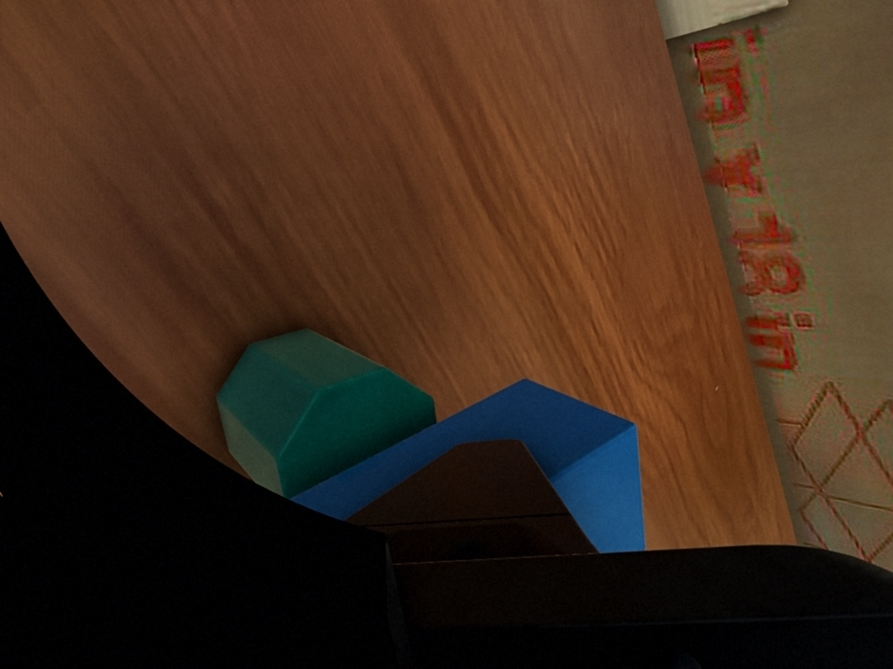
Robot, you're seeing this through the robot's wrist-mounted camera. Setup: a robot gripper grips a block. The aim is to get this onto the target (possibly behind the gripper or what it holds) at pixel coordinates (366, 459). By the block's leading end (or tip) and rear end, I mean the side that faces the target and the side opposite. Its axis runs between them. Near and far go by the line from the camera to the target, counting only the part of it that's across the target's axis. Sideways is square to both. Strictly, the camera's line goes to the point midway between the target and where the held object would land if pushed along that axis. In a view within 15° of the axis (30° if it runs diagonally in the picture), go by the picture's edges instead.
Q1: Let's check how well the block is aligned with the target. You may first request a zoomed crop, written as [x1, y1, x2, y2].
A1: [170, 269, 570, 669]
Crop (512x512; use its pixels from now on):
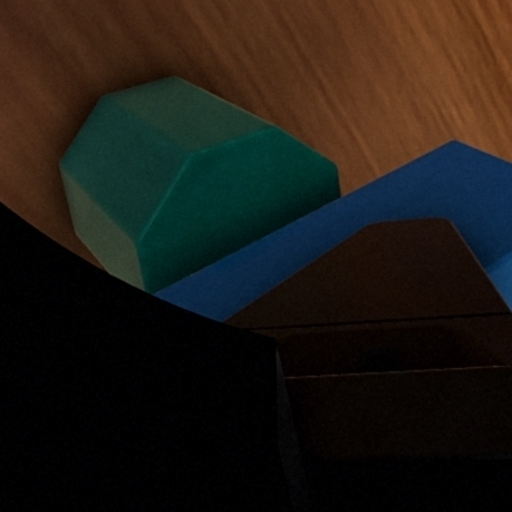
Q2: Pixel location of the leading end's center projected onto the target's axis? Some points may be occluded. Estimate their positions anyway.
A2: [288, 272]
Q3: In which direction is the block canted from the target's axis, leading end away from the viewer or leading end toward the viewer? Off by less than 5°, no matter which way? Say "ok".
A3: ok
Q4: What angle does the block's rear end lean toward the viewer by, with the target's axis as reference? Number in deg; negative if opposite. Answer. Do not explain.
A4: -1
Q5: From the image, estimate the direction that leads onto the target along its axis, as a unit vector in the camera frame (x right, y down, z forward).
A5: [-0.56, -0.20, 0.80]
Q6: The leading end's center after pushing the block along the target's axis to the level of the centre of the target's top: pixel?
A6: [280, 266]
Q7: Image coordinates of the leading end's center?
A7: [318, 295]
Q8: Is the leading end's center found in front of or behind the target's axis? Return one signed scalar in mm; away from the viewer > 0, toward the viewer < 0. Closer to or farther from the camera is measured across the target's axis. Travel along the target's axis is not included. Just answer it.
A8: 7
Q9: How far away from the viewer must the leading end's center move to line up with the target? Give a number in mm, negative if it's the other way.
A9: -7
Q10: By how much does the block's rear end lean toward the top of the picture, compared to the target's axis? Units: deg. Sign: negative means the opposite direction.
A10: 0
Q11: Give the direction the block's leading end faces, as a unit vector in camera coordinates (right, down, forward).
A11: [-0.57, -0.22, 0.79]
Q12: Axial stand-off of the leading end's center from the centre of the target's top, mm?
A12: 12 mm
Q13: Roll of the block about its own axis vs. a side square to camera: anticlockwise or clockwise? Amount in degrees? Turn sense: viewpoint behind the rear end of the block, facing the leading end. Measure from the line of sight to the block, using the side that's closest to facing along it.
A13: 31° clockwise
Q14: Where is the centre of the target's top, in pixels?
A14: [251, 243]
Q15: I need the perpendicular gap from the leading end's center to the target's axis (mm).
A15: 7
